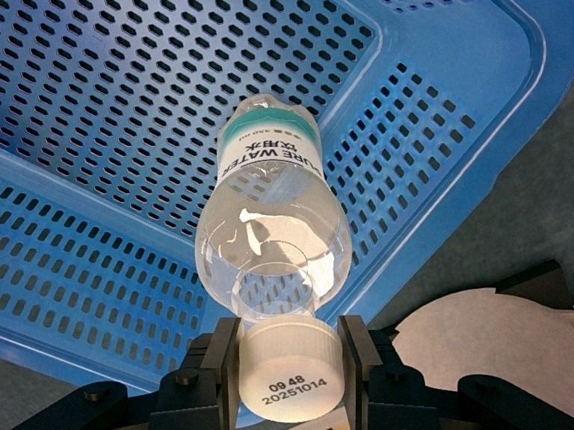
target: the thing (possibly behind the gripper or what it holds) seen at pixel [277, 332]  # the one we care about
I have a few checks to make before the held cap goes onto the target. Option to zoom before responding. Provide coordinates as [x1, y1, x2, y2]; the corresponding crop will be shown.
[210, 230, 410, 430]
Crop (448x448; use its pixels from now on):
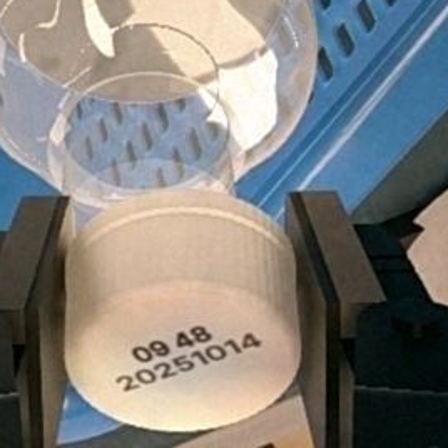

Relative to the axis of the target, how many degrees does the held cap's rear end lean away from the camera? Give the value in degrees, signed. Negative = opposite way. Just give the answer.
+5
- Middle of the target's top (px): (150, 228)
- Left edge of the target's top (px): (59, 234)
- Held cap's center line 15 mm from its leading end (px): (183, 367)
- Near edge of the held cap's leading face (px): (176, 187)
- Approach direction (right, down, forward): [-0.05, -0.50, 0.86]
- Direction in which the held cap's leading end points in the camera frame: [-0.02, -0.57, 0.82]

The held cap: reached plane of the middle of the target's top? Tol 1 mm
No
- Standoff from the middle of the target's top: 7.8 mm
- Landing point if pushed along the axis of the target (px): (177, 227)
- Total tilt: 5 degrees
